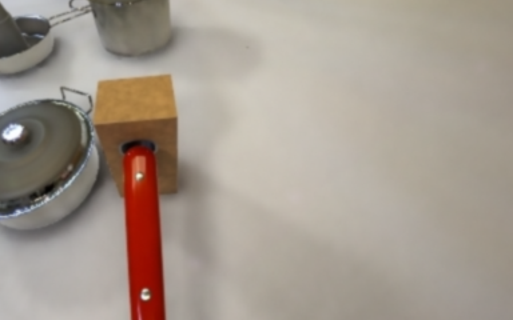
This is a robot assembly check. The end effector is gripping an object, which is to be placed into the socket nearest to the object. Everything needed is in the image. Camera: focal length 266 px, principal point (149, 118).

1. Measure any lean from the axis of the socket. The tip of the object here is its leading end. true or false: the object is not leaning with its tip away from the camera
true
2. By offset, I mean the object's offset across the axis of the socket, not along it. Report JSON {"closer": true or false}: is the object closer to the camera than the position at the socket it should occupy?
{"closer": true}
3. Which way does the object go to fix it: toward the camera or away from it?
Away from the camera, 3.7 mm.
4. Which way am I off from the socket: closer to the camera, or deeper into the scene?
Closer to the camera.
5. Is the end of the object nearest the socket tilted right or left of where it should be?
left
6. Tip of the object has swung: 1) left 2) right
1
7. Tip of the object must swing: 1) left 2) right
2
